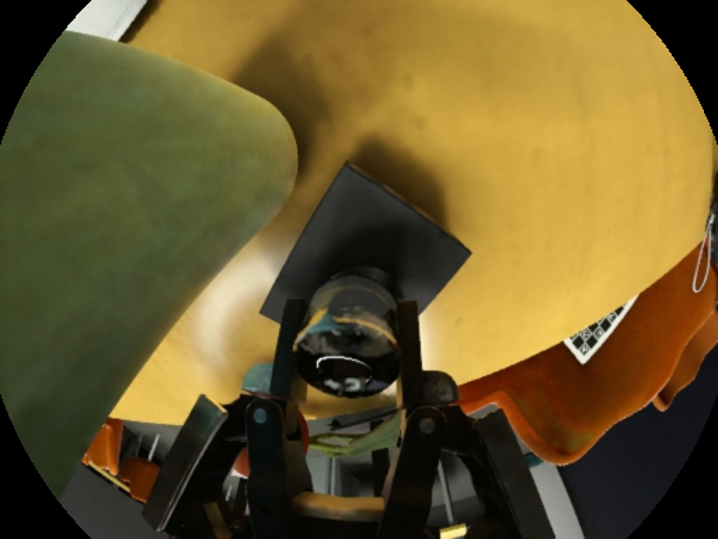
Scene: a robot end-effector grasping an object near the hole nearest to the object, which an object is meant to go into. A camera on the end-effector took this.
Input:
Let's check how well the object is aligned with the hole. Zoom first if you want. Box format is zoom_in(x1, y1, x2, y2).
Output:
zoom_in(230, 210, 440, 420)
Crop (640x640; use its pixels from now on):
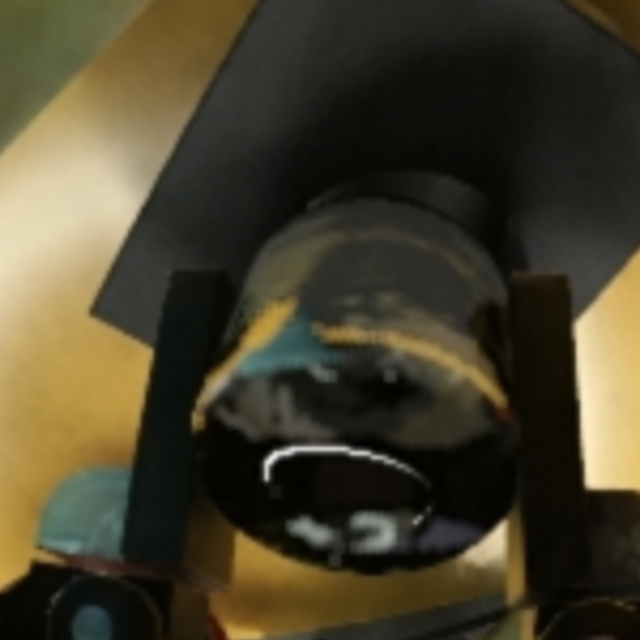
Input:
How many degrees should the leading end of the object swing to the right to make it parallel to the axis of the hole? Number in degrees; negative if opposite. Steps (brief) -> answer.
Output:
Leading end at [377, 307]
30 mm back along its center line: [360, 459]
If it were straight, that would be at [378, 461]
The difference has a component of 18.6 px to the left
At about 8.94 px/mm, that's 18.6 / 8.94 = 2.1 mm
Its rear end leans asin(2.1 / 30) = 4° that way, so its leading end points to the right
Final answer: -4
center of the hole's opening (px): [402, 288]
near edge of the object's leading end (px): [371, 193]
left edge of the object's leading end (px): [252, 305]
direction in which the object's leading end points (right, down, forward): [0.05, -0.44, 0.90]
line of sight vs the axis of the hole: 34°
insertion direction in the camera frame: [-0.02, -0.44, 0.90]
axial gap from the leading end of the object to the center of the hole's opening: 4.8 mm
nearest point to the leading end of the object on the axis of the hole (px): [403, 307]
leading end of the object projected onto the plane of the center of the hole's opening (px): [376, 288]
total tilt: 4°
